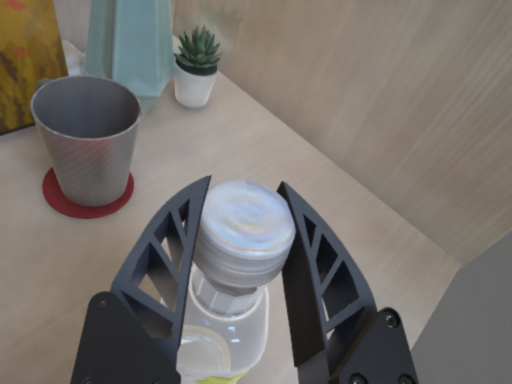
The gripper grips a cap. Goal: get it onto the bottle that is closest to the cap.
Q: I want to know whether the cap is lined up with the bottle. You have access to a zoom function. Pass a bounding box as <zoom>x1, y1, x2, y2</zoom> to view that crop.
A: <zoom>110, 130, 310, 330</zoom>
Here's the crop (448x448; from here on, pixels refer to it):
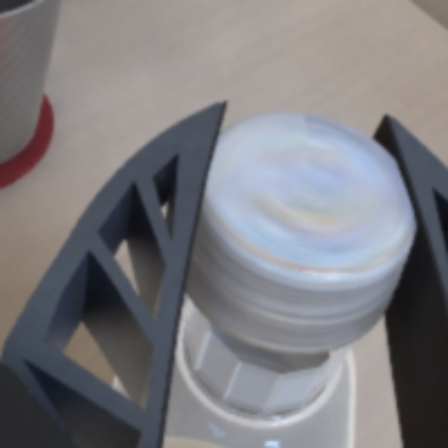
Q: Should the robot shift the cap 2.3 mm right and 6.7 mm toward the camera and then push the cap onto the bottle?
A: No. That move goes the wrong way. Swing the cap's rear end 2 degrees right and 5 degrees toward the camera, pivoting on its leading end. Shift the cap 2.3 mm right and 6.7 mm away from the camera. Then slide it straight on.
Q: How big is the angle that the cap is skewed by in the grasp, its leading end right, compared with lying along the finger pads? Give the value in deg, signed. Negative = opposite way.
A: 0
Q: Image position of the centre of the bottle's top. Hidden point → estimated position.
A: (279, 301)
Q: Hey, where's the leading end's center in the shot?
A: (285, 259)
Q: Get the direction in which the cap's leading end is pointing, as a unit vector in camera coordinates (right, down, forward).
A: [-0.25, 0.71, 0.65]
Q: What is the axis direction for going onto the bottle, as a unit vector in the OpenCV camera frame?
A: [-0.26, 0.64, 0.72]
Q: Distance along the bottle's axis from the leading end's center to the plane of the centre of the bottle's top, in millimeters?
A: 24.4 mm
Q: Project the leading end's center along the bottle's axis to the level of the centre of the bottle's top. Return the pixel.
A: (258, 323)
